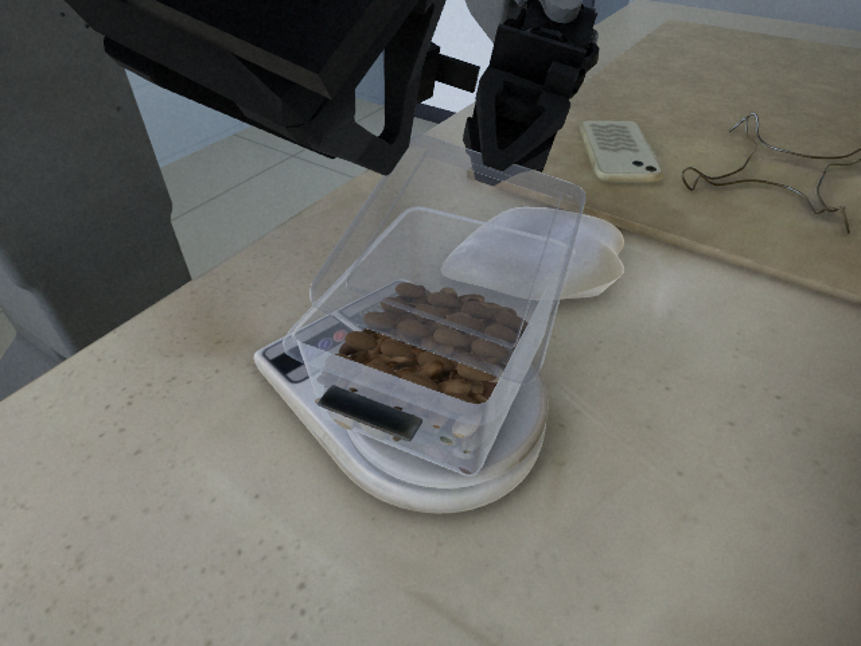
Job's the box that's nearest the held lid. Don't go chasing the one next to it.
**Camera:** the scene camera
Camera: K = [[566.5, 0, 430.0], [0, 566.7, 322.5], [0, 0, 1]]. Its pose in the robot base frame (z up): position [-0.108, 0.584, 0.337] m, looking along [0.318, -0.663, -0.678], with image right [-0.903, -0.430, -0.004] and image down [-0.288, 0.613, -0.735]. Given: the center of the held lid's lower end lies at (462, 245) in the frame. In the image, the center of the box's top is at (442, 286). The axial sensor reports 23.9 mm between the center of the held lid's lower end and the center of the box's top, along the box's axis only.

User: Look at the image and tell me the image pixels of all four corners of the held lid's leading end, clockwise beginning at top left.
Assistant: (410, 142), (583, 199), (533, 390), (303, 305)

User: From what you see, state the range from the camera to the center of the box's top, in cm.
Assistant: 35.1 cm

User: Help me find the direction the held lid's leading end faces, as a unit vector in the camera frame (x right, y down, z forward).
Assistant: [-0.14, 0.61, 0.78]

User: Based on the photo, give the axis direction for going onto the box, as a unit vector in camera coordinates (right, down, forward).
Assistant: [0.00, 0.74, 0.68]

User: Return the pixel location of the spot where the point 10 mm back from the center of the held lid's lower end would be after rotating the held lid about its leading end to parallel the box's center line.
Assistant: (462, 231)

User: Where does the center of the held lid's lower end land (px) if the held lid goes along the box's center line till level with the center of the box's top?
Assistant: (460, 277)

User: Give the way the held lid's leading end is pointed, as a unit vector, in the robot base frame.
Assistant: [0.20, -0.08, -0.98]

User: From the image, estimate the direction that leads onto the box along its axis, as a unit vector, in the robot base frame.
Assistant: [0.00, 0.00, -1.00]

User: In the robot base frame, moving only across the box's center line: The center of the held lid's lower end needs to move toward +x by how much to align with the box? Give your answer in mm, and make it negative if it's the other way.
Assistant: 6.6

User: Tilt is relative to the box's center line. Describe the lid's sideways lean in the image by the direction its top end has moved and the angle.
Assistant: Right, 9°

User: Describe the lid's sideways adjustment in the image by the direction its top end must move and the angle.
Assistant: Left, 9°

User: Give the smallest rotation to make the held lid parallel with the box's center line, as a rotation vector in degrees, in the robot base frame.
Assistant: [5, 12, 0]

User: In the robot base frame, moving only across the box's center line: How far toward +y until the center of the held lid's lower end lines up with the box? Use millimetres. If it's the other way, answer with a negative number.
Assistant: 13.9

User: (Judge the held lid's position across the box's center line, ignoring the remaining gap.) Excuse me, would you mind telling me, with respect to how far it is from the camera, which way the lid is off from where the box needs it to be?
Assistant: Too far from the camera

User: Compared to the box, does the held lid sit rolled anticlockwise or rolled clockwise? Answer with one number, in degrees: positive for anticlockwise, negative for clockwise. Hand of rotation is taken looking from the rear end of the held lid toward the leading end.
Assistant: 7

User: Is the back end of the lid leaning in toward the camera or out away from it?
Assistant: toward

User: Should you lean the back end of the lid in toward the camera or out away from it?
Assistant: away
